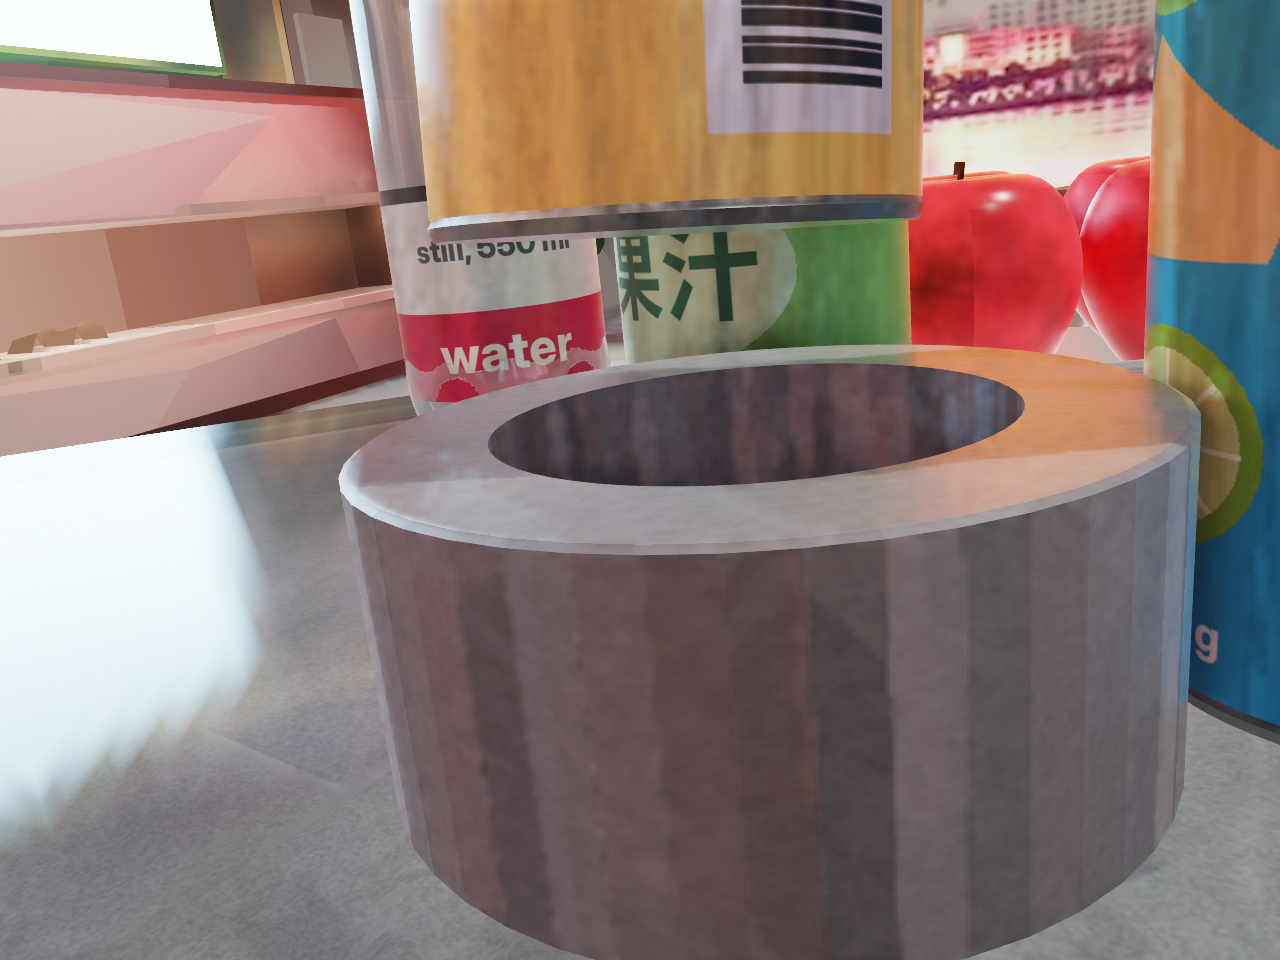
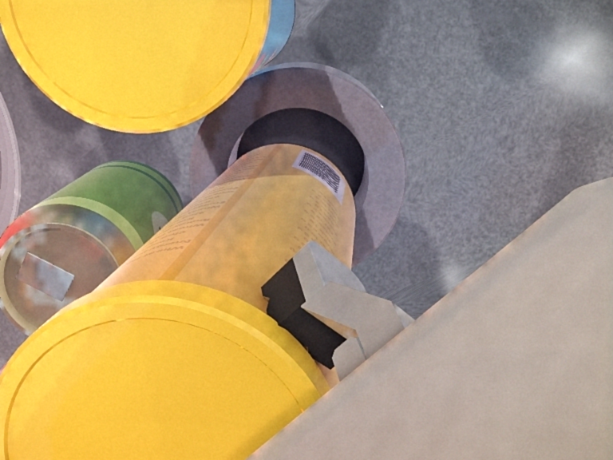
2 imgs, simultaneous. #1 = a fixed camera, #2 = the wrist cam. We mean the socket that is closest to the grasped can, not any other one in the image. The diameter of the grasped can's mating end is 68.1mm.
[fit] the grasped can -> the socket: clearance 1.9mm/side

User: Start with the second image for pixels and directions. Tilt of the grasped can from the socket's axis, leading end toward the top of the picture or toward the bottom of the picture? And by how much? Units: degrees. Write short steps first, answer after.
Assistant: Leading end at (284, 213)
50 mm back along its center line: (269, 244)
If it were straight, that would be at (277, 246)
The difference has a component of 2.5 px toward the top of the picture
At about 2.34 px/mm, that's 2.5 / 2.34 = 1.1 mm
Its tail end leans asin(1.1 / 50) = 1° that way, so its leading end points toward the bottom of the picture
Final answer: down, 1°
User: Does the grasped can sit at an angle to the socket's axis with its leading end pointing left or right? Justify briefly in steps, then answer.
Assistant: Leading end at (284, 213)
50 mm back along its center line: (269, 244)
If it were straight, that would be at (277, 246)
The difference has a component of 8.1 px left
At about 2.46 px/mm, that's 8.1 / 2.46 = 3.3 mm
Its tail end leans asin(3.3 / 50) = 4° that way, so its leading end points right
Final answer: right
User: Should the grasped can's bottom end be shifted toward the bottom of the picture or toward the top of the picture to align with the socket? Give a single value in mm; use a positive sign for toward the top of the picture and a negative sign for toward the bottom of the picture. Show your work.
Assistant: Leading end at (284, 213), socket at (297, 179)
Gap along the axis ≈ 24.7 mm
Pushed straight in, it lands at (287, 200)
Its miss has a component of 21.3 px toward the bottom of the picture
Scale that way ≈ 1.91 px/mm
Offset = 21.3 / 1.91 = 11.2 mm
Final answer: 11.2
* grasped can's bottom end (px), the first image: (674, 231)
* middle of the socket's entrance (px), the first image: (747, 411)
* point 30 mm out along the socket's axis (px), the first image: (732, 187)
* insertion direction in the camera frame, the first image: [0.10, 0.96, 0.27]
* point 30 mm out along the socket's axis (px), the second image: (295, 193)
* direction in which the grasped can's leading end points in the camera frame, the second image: [0.09, -0.27, 0.96]
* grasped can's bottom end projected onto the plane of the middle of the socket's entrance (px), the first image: (688, 403)
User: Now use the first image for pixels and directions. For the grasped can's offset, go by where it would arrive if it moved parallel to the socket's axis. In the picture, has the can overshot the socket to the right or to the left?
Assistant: It has overshot to the left.
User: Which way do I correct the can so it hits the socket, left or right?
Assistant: right
